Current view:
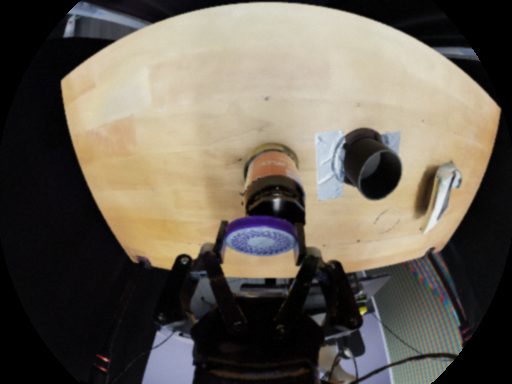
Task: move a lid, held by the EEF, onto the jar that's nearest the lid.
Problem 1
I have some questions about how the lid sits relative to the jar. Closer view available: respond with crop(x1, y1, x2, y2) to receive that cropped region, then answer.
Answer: crop(180, 160, 330, 310)
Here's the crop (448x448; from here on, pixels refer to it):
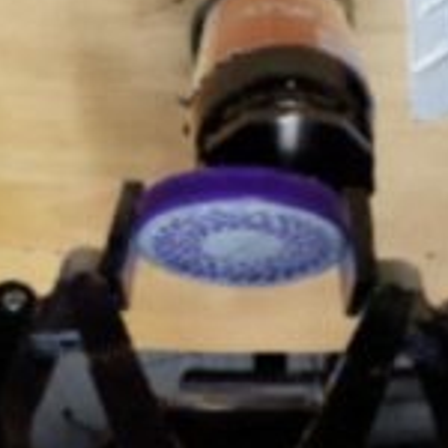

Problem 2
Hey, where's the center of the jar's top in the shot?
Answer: [286, 189]

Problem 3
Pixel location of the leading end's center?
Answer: [242, 223]

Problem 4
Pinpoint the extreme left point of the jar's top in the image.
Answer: [196, 190]

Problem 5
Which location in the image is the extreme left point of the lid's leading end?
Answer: [136, 221]

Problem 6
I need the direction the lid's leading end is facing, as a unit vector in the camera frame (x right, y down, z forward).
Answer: [0.04, -0.76, 0.65]

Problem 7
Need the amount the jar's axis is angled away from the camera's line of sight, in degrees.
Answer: 43

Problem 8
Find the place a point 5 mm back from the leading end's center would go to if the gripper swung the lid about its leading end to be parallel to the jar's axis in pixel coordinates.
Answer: [241, 235]

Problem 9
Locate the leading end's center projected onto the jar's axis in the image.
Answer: [289, 223]

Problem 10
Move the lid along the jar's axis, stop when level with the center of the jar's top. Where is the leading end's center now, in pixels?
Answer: [243, 189]

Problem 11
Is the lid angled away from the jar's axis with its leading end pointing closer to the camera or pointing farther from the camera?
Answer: closer

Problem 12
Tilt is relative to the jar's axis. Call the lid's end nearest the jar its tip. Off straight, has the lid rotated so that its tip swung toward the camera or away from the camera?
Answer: Toward the camera

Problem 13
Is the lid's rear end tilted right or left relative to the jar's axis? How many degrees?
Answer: 1° left

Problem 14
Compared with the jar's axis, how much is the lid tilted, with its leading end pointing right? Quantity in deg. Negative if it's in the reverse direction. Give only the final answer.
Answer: 1

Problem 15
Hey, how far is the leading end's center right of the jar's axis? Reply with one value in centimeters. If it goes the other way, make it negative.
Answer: -1.43

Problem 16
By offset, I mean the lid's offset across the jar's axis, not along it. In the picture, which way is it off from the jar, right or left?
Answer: left
